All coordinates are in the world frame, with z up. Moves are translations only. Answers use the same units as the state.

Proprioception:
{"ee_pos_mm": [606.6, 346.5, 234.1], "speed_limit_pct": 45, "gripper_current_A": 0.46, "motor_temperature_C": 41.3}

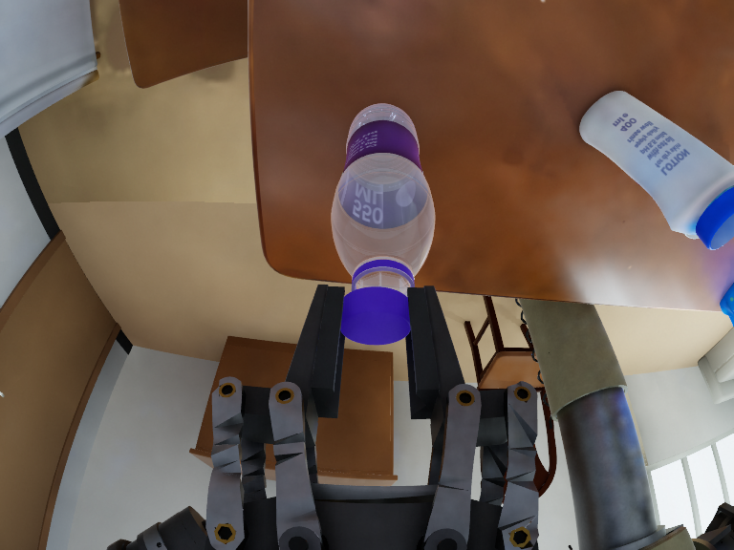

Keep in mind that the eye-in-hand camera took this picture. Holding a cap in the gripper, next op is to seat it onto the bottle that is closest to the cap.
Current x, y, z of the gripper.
[606.6, 346.5, 234.1]
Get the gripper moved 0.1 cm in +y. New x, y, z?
[606.6, 347.5, 234.1]
